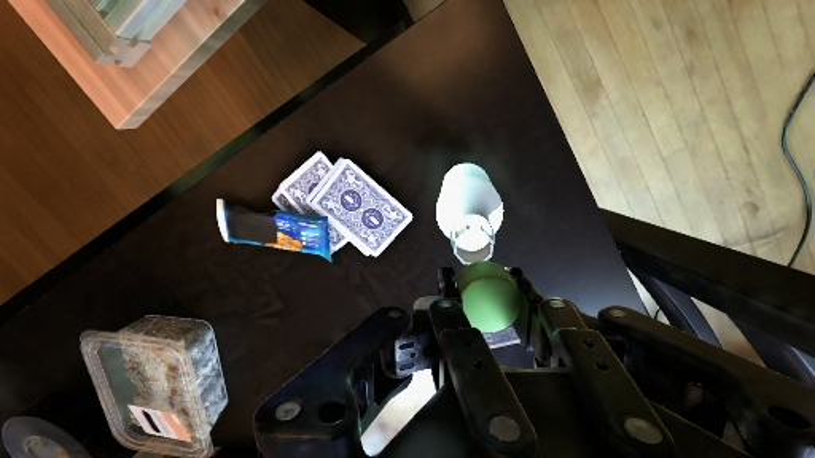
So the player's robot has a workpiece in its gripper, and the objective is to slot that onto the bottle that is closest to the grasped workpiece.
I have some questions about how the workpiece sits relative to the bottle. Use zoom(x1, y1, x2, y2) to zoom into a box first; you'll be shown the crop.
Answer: zoom(390, 180, 550, 340)
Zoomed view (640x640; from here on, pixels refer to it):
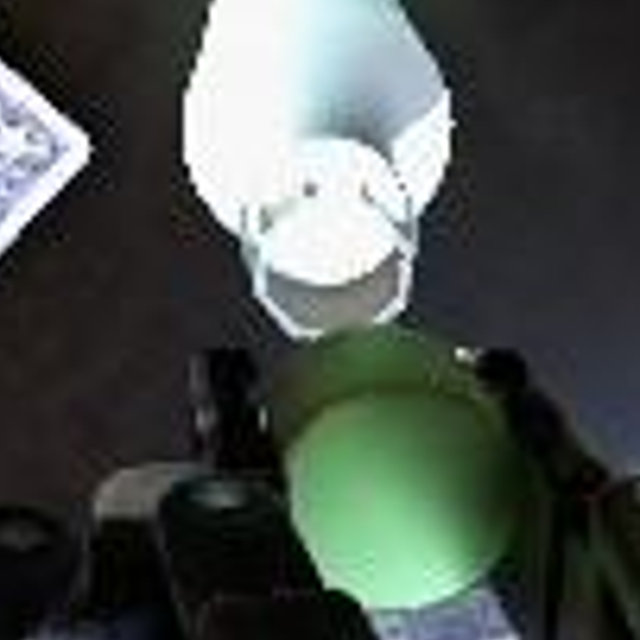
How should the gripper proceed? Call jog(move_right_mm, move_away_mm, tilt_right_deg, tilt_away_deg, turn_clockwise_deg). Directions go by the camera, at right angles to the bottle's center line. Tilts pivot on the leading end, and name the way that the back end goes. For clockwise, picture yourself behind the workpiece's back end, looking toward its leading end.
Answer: jog(-1.7, -7.5, -7, 1, 0)
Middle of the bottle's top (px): [332, 271]
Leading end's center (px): [368, 432]
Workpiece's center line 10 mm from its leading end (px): [384, 474]
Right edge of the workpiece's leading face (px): [487, 414]
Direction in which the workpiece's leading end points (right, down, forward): [0.03, -0.29, 0.96]
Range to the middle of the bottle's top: 18.7 cm
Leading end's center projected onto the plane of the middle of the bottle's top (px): [351, 319]
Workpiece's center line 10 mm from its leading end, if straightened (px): [374, 477]
